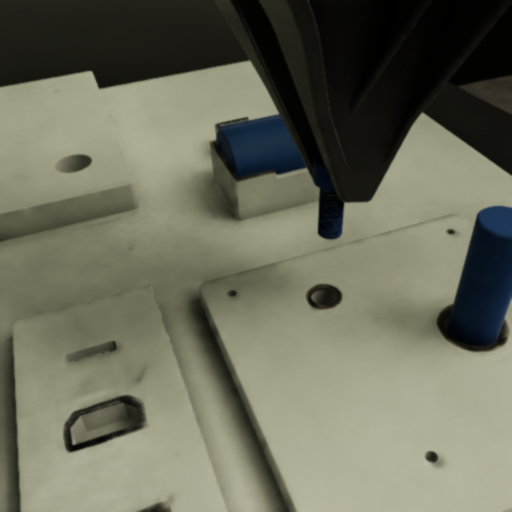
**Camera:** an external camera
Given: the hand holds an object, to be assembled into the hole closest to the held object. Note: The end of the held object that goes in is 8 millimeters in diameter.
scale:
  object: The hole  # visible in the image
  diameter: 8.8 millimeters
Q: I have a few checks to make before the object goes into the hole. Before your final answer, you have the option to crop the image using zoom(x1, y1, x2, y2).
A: zoom(180, 140, 380, 340)
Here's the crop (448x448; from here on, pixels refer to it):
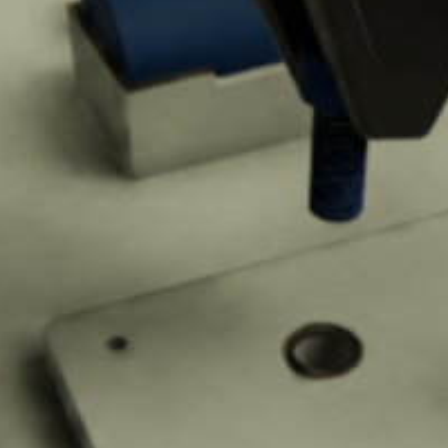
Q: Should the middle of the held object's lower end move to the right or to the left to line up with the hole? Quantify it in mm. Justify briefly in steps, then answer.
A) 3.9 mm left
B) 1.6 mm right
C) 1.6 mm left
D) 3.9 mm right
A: Lower end at (335, 208), hole at (322, 350)
Gap along the axis ≈ 23.2 mm
Pushed straight in, it lands at (332, 326)
Its miss has a component of 10.0 px to the right
Scale that way ≈ 6.4 px/mm
Offset = 10.0 / 6.4 = 1.6 mm
Answer: C
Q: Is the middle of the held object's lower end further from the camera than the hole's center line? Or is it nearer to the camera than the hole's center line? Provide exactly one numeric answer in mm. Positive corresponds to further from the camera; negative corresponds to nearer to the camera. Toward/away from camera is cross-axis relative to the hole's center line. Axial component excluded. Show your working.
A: Lower end at (335, 208), hole at (322, 350)
Gap along the axis ≈ 23.2 mm
Pushed straight in, it lands at (332, 326)
Its miss has a component of 24.7 px further from the camera
Scale that way ≈ 4.26 px/mm
Offset = 24.7 / 4.26 = 5.8 mm
Answer: 5.8
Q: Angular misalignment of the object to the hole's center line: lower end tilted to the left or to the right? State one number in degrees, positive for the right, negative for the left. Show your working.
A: Lower end at (335, 208)
10 mm back along its center line: (338, 152)
If it were straight, that would be at (336, 152)
The difference has a component of 2.2 px to the right
At about 7.02 px/mm, that's 2.2 / 7.02 = 0.3 mm
Its tail end leans asin(0.3 / 10) = 2° that way, so its lower end points to the left
Answer: -2
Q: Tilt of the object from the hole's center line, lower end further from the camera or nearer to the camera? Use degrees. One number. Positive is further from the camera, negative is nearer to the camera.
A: -1
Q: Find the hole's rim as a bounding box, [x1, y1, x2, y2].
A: [293, 331, 351, 370]
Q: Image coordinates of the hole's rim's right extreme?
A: (351, 351)
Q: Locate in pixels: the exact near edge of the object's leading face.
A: (335, 225)
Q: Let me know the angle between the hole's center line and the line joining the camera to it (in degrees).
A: 47
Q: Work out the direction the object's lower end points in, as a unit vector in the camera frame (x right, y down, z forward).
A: [0.03, 0.79, 0.61]
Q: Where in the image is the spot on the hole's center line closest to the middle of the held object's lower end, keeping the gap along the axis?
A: (324, 232)
